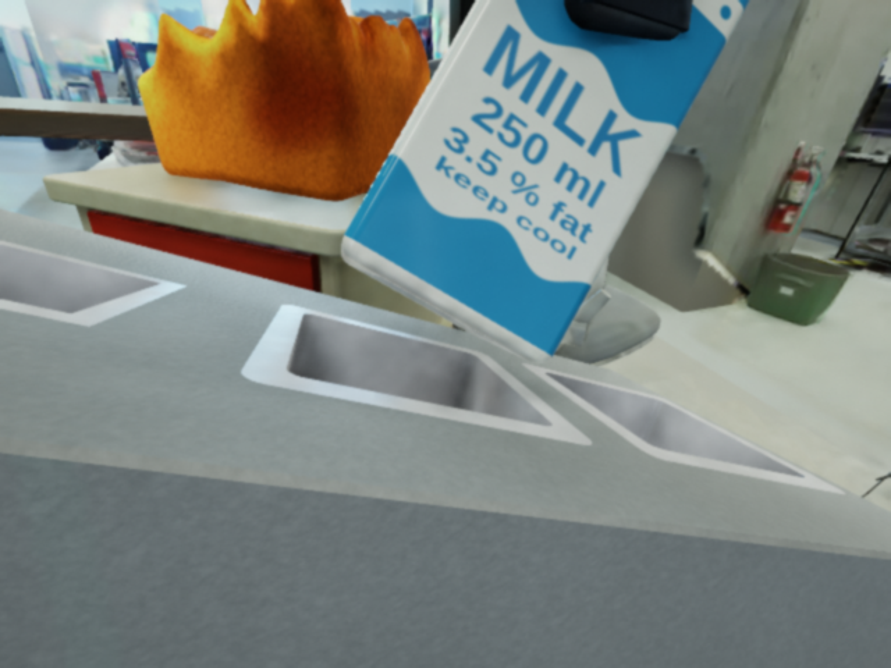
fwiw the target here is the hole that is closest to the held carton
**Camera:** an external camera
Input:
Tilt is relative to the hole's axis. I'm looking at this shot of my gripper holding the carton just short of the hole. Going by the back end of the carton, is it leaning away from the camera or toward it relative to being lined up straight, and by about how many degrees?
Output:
Away from the camera, 8.6°

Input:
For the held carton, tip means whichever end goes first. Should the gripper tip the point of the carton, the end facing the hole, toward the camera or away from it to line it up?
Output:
Away from it

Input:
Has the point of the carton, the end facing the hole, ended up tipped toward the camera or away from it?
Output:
Toward the camera

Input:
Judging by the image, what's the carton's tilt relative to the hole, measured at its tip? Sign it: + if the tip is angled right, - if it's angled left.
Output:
-12.4°

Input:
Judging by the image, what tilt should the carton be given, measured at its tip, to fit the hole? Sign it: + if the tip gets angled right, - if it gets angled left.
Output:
12.4°

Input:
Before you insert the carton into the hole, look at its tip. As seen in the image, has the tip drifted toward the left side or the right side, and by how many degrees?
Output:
The left side, 12.4 degrees
